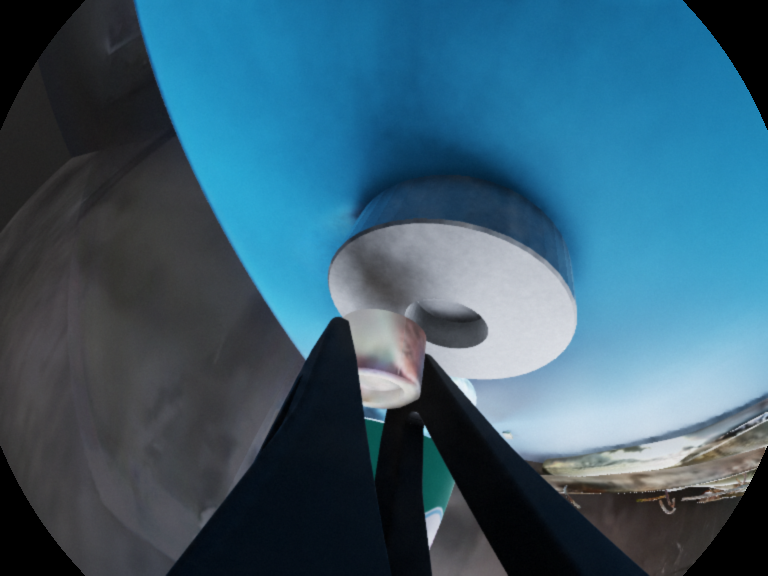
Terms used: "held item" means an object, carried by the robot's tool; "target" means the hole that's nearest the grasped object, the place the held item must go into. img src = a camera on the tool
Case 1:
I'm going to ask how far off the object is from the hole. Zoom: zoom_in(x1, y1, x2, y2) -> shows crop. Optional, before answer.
zoom_in(260, 200, 570, 510)
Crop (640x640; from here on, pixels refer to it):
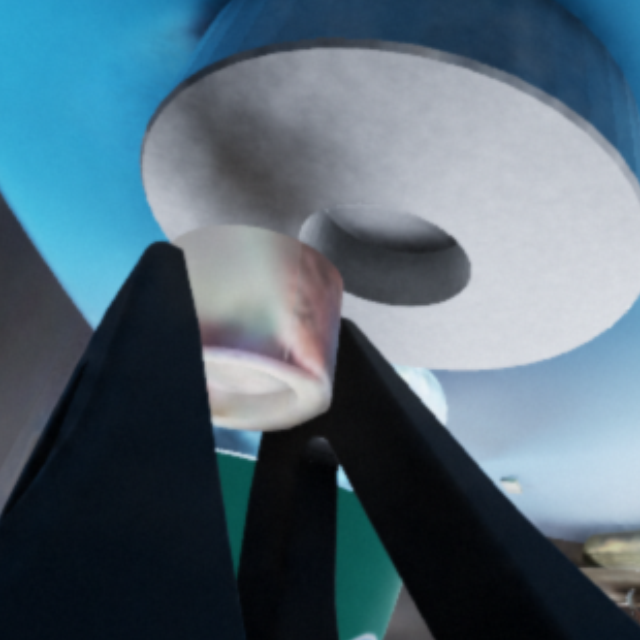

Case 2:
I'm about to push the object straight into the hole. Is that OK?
Not yet. Tilt the object's back end 10 deg left and 4 deg to the far side, pivoting on its leading end. Move the object 14.4 mm right. Then slide it straight in.
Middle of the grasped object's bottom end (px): (252, 280)
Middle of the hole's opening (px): (382, 260)
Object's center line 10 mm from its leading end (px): (237, 355)
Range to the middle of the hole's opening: 7.5 cm
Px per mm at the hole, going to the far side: 4.2
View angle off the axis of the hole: 58 deg
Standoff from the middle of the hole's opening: 8.3 mm
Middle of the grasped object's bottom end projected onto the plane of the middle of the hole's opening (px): (274, 225)
